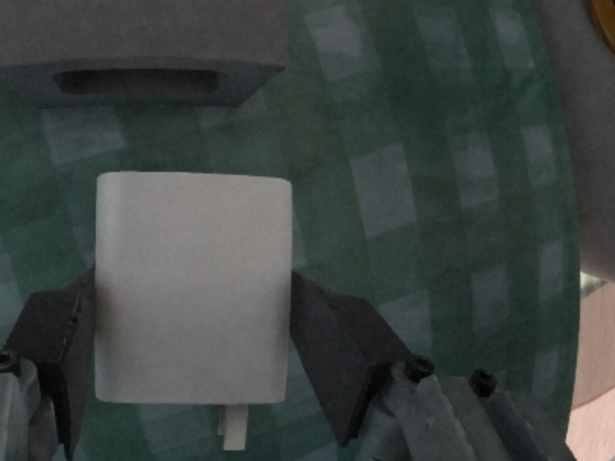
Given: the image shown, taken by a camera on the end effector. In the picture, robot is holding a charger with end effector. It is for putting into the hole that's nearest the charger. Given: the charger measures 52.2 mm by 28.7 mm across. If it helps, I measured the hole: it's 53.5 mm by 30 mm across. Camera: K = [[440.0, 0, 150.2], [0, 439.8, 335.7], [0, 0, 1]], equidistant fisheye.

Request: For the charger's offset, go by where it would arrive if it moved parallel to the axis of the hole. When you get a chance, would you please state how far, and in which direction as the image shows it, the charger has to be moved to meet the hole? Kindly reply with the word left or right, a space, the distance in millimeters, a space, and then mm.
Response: left 16 mm
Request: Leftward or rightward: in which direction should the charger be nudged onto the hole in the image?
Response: Leftward
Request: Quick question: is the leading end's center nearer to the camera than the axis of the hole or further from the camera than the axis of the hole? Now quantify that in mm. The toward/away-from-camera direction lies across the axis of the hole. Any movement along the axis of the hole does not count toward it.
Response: 16 mm nearer
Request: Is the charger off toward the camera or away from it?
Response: toward
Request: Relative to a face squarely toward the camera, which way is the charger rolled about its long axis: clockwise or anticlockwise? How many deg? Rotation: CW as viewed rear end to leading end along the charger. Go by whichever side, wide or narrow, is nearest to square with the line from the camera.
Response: 5 degrees clockwise
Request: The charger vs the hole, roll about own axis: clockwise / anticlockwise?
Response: Anticlockwise
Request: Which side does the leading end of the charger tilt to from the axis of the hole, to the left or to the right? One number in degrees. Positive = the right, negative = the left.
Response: 1
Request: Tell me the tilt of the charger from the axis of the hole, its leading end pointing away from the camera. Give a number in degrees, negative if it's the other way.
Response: 10
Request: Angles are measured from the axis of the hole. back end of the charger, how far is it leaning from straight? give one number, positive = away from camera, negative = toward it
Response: -10°
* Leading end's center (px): [193, 184]
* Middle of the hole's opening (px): [140, 81]
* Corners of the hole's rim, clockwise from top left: [48, 72], [233, 71], [215, 94], [64, 95]
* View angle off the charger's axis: 77 degrees
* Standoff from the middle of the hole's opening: 35 mm
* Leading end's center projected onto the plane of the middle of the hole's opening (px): [192, 67]
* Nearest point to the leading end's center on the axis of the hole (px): [141, 186]
